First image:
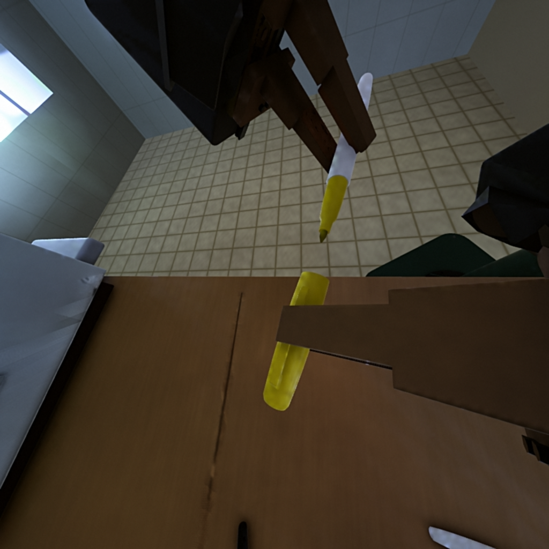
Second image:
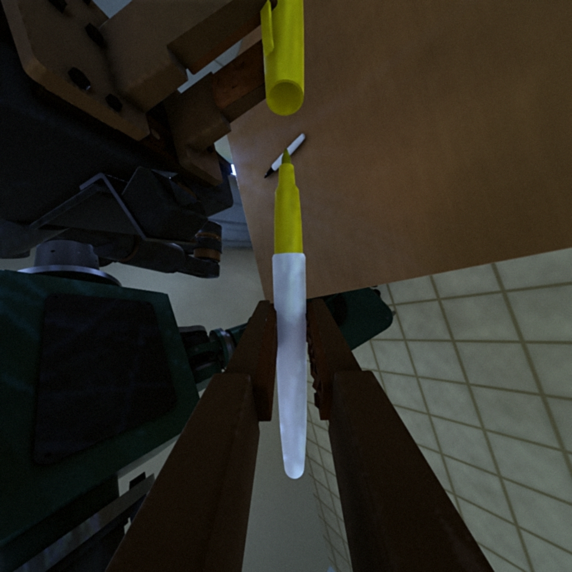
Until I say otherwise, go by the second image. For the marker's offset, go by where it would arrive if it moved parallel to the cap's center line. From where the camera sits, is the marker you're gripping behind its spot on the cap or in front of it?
In front

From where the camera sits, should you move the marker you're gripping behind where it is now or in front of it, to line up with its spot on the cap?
Behind

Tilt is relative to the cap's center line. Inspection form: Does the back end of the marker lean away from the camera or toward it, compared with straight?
The back end leans 3° toward the camera.
